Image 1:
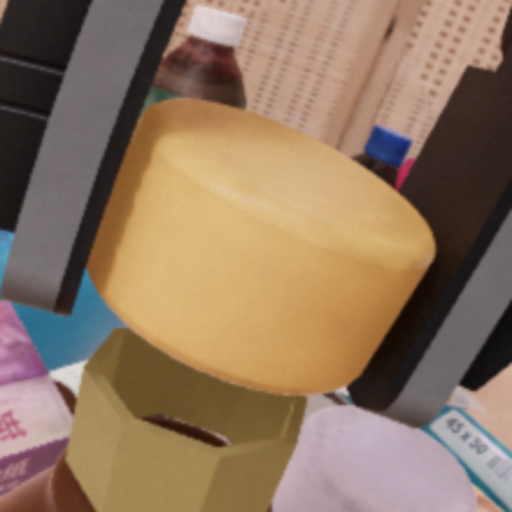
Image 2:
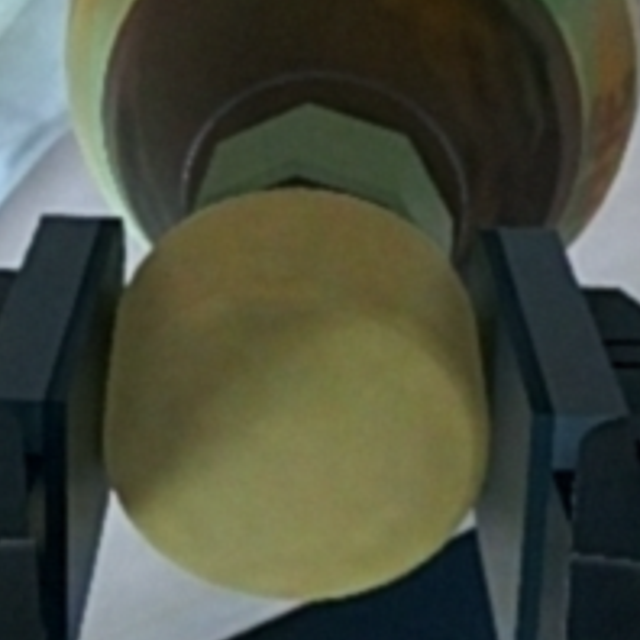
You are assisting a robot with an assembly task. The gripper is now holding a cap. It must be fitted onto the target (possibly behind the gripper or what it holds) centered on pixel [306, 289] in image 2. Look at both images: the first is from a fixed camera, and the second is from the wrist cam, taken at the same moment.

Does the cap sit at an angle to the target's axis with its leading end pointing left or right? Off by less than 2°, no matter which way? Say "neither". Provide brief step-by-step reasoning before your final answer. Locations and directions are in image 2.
Leading end at (295,340)
10 mm back along its center line: (295,410)
If it were straight, that would be at (281,402)
The difference has a component of 14.5 px right
At about 12.42 px/mm, that's 14.5 / 12.42 = 1.2 mm
Its back end leans asin(1.2 / 10) = 7° that way, so its leading end points left
=> Left
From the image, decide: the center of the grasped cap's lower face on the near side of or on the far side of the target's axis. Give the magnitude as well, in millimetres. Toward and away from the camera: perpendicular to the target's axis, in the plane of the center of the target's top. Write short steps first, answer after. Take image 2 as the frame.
Image 2: leading end at (295,340), target at (306,289)
Image 1: leading end at (227,301), target at (200,381)
Let g be the gap along the axis, d the offset away from image 2's camera, and s the offset to the right in image 2
s ≈ 0.0 mm
In image 2 it looks 4.5 mm out along the axis: 0.48 g + 0.88 d = 4.5
In image 1 it looks 8.8 mm out along the axis: 0.86 g - 0.52 d + 0.02 s = 8.8
Solving: g = 10.0 mm, d = -0.4 mm
=> Near side, 0.4 mm
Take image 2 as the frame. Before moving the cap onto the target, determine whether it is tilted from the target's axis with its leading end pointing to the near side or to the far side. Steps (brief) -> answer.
Leading end at (295,340)
10 mm back along its center line: (295,410)
If it were straight, that would be at (281,402)
The difference has a component of 4.9 px to the far side
At about 10.65 px/mm, that's 4.9 / 10.65 = 0.5 mm
Its back end leans asin(0.5 / 10) = 3° that way, so its leading end points to the near side
=> Near side
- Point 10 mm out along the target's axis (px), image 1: (227,303)
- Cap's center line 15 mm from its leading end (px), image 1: (292,175)
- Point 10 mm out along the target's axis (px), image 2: (294,344)
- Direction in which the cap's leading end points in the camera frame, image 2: [-0.01, -0.43, 0.90]
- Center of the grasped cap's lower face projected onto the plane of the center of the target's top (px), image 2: (306,285)
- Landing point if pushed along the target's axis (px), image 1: (200,380)
